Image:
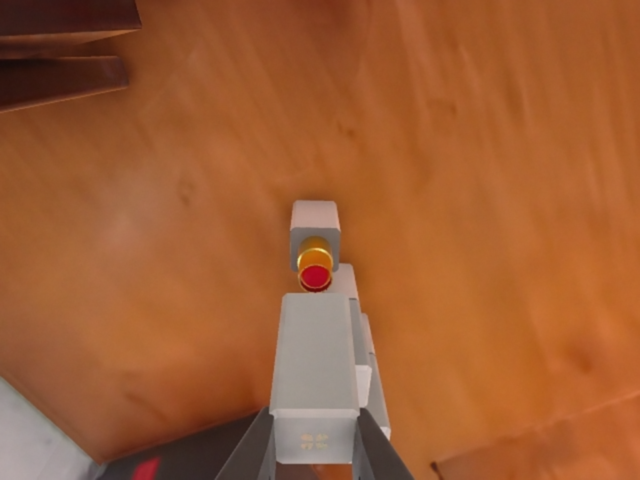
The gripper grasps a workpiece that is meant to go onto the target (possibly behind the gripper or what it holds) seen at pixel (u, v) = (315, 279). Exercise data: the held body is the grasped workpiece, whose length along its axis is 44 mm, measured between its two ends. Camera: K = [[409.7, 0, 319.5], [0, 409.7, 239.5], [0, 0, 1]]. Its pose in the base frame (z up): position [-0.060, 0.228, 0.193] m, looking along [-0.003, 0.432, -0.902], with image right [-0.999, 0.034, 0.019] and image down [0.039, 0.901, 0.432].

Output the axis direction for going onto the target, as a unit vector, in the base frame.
[0.00, 0.00, -1.00]

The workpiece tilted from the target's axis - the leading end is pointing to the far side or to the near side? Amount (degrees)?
6 degrees to the near side

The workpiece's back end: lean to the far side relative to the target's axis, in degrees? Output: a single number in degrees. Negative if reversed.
6

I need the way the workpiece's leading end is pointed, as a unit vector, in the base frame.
[-0.02, -0.10, -0.99]

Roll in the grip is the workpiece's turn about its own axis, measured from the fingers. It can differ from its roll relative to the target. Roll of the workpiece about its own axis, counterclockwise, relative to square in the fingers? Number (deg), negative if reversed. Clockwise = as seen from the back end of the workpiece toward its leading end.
1

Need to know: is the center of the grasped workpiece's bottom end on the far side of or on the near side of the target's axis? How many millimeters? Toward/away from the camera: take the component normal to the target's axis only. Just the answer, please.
1.9 mm to the far side

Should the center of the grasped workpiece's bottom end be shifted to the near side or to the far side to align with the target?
Near side

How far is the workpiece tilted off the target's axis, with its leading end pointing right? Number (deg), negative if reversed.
1

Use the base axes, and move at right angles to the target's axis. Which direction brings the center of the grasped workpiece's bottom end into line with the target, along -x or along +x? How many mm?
0.3 mm -x

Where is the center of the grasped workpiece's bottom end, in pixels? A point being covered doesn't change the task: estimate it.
(315, 318)

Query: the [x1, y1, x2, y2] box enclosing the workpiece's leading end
[282, 292, 349, 341]

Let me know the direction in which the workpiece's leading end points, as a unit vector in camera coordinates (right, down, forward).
[0.00, -0.52, 0.85]

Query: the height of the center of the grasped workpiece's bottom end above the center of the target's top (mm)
21.9

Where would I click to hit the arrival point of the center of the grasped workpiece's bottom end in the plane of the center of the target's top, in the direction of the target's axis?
(315, 283)
